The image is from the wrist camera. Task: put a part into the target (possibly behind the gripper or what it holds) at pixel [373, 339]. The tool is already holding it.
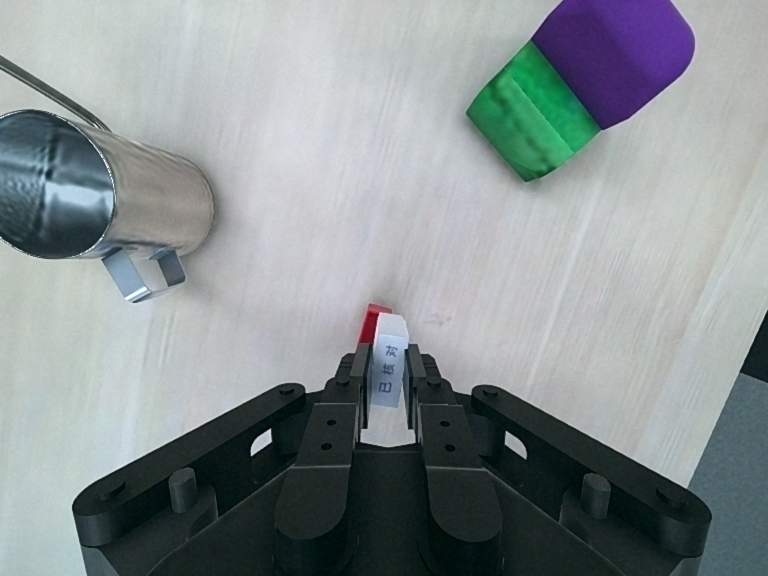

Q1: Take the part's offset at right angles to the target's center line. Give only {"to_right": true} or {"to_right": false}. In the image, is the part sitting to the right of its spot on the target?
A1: {"to_right": true}
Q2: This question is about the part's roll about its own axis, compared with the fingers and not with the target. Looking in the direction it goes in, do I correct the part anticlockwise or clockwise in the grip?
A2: anticlockwise
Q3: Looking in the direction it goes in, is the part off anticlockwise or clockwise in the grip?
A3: clockwise
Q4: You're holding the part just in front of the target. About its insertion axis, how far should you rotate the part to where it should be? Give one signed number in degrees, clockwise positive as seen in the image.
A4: +7°
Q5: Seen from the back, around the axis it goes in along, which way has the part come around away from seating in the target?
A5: Counterclockwise
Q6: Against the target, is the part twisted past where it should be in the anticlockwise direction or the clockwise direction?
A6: anticlockwise
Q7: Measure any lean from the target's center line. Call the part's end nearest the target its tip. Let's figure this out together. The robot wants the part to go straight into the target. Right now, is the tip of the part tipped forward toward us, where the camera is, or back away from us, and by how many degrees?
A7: Back away from us, 5 degrees.
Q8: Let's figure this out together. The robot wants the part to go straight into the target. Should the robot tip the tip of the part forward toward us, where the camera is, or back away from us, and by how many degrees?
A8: Forward toward us, 5 degrees.
